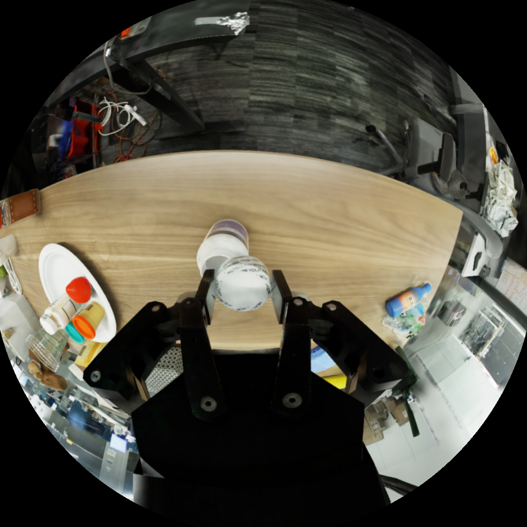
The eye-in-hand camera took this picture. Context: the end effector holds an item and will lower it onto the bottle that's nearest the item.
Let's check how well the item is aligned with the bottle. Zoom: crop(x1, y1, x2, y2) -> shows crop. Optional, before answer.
crop(160, 190, 310, 340)
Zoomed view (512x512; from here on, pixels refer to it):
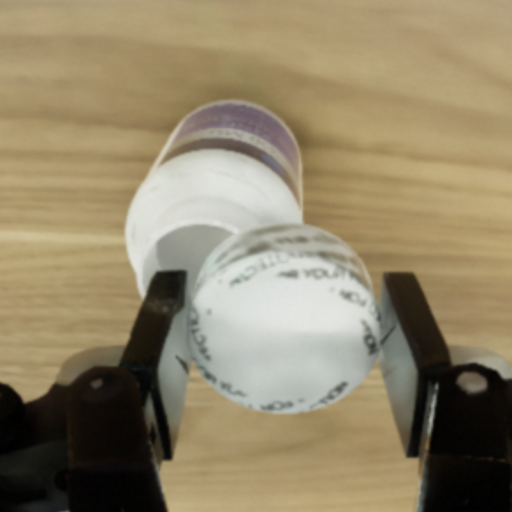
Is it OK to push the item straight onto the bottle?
Not yet. Shift the item 18.3 mm left. Then slide it straight on.
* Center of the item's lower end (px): [284, 298]
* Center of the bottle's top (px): [203, 281]
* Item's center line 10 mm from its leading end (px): [284, 323]
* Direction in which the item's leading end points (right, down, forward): [-0.10, -0.45, 0.89]
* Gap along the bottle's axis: 2.9 mm
